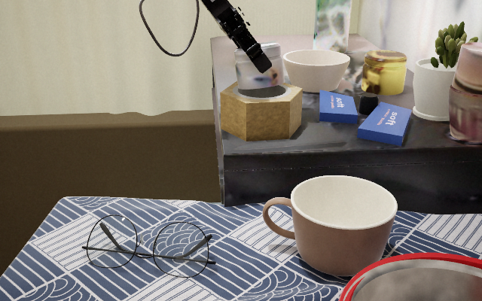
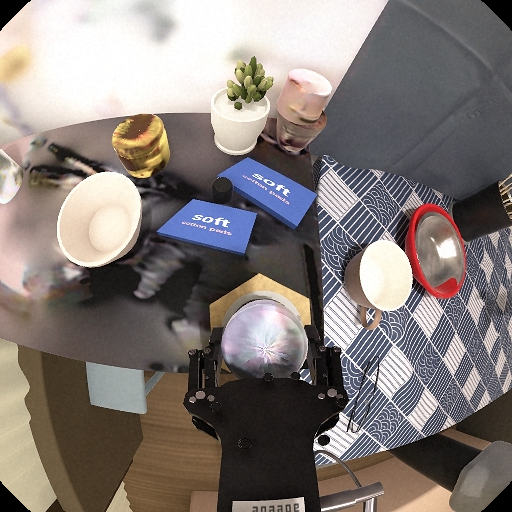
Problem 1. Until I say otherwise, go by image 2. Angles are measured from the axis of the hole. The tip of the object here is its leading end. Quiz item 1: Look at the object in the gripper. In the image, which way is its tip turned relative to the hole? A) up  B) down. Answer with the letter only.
A
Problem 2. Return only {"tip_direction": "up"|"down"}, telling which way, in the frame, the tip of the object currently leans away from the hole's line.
{"tip_direction": "up"}
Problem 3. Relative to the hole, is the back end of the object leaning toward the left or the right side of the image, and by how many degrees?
Toward the left side, 10.2 degrees
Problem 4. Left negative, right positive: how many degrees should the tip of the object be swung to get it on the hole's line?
-10.2°
